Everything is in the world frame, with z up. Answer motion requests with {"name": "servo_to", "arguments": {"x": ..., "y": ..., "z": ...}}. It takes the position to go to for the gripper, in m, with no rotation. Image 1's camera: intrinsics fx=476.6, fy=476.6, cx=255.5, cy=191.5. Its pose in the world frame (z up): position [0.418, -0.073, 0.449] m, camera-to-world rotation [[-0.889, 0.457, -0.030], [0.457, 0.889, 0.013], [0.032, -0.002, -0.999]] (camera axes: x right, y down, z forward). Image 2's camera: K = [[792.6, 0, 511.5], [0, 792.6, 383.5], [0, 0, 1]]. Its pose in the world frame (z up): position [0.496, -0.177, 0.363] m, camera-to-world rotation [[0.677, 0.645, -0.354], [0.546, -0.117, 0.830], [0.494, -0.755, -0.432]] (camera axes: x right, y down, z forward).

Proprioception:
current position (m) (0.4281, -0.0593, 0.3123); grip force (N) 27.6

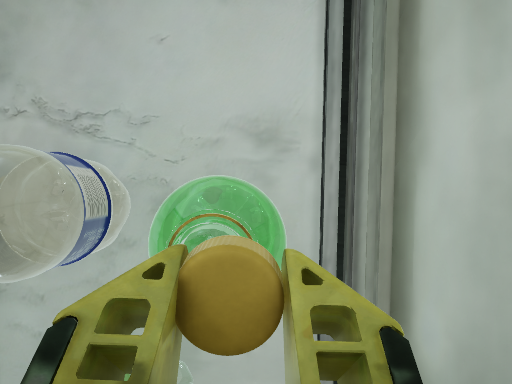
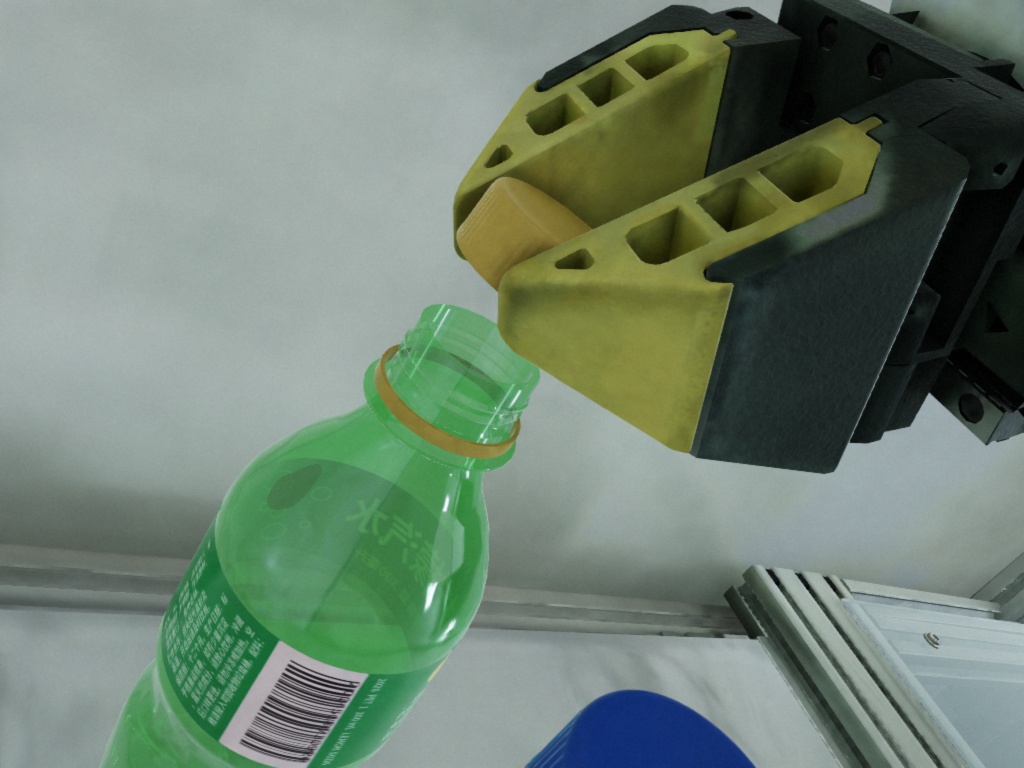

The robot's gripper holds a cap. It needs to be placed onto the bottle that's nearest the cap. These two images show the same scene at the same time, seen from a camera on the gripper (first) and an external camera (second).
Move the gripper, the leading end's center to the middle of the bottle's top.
{"name": "servo_to", "arguments": {"x": 0.4317, "y": -0.0667, "z": 0.3001}}
